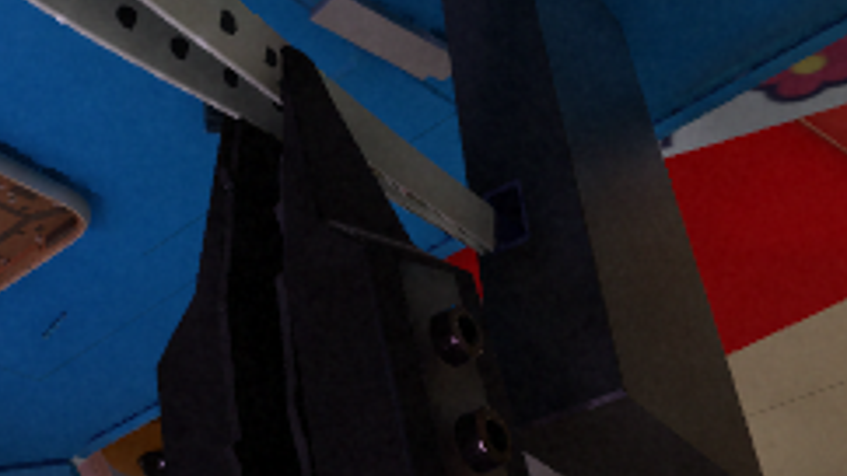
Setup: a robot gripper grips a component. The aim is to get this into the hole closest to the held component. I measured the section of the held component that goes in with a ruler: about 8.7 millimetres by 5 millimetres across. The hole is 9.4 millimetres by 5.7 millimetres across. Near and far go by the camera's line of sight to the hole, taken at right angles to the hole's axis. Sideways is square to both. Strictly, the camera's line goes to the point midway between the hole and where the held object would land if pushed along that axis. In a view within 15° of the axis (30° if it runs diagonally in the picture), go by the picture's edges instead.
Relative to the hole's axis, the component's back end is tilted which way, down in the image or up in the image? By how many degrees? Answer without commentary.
Down, 4 degrees
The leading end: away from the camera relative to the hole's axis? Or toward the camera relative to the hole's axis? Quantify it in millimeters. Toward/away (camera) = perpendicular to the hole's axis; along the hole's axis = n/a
Toward, 1.9 mm
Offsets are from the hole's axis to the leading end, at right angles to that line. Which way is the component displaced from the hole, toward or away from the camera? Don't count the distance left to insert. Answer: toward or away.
toward
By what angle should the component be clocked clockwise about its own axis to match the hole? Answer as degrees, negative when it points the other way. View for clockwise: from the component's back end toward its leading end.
-7
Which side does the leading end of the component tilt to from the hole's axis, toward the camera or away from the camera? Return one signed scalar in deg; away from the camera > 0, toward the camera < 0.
-5
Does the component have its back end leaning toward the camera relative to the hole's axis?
No
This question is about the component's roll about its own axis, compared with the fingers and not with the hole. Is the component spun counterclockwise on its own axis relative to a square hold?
No
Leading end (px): (486, 230)
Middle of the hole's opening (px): (505, 216)
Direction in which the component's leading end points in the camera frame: [0.67, 0.55, 0.50]
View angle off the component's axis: 47 degrees
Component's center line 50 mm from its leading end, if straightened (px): (277, 56)
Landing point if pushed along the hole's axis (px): (498, 240)
